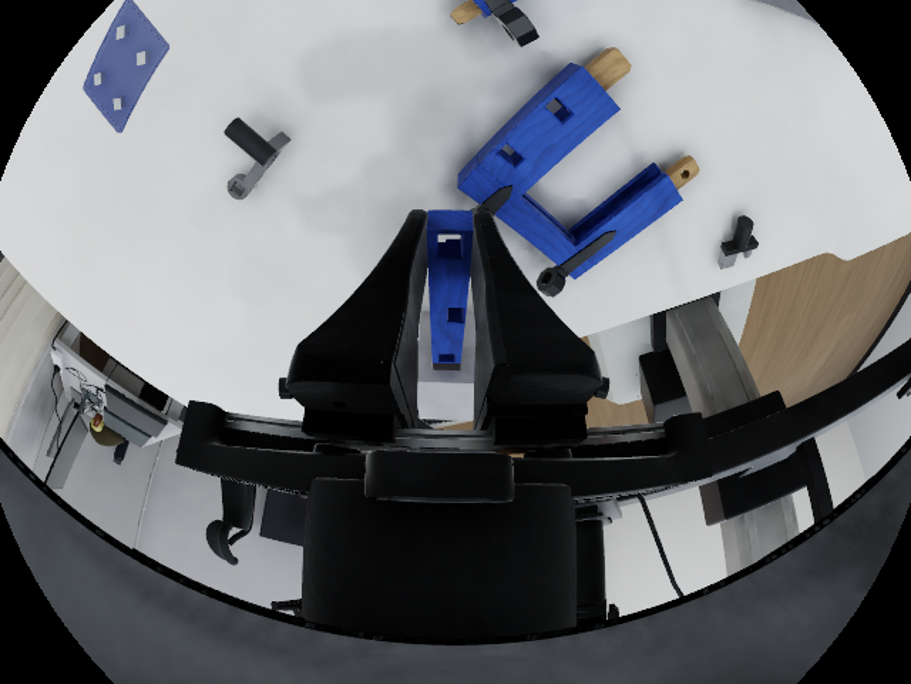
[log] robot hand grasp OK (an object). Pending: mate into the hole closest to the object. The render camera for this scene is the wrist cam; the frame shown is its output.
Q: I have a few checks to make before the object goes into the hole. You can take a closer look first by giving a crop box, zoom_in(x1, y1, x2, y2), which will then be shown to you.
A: zoom_in(360, 260, 510, 410)
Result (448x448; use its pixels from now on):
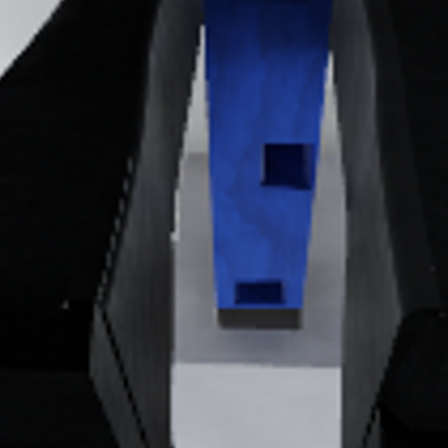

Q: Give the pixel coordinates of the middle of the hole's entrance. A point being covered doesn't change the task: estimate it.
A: [258, 301]

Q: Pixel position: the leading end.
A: [258, 281]

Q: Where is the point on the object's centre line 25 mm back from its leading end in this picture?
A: [260, 206]

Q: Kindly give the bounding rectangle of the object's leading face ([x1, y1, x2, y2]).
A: [215, 254, 302, 309]

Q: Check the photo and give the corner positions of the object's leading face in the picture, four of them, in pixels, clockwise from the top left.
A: [216, 254], [300, 254], [302, 308], [215, 309]

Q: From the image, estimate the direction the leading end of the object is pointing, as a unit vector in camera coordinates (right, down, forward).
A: [-0.04, 0.53, 0.85]

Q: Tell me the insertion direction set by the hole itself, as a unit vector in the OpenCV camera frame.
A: [-0.03, 0.62, 0.79]

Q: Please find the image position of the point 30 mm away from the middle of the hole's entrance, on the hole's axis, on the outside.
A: [259, 201]

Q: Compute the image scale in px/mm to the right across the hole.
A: 5.2

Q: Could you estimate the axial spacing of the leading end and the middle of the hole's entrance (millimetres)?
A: 7

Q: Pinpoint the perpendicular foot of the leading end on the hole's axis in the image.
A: [258, 279]

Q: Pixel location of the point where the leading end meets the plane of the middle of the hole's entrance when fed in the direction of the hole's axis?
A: [258, 303]

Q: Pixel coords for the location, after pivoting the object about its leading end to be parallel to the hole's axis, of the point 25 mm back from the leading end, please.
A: [260, 194]

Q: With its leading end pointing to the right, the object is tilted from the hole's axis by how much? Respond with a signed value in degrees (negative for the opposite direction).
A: 0

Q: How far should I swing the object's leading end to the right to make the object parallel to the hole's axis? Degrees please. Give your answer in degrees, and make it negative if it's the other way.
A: 0

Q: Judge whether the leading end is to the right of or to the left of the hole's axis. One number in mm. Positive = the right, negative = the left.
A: 0

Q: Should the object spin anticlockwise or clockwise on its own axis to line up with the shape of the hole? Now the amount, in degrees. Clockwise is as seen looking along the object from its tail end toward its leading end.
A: 3° clockwise

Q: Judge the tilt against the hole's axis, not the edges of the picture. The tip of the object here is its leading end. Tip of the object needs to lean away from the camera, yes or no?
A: No

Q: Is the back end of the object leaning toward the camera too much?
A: Yes
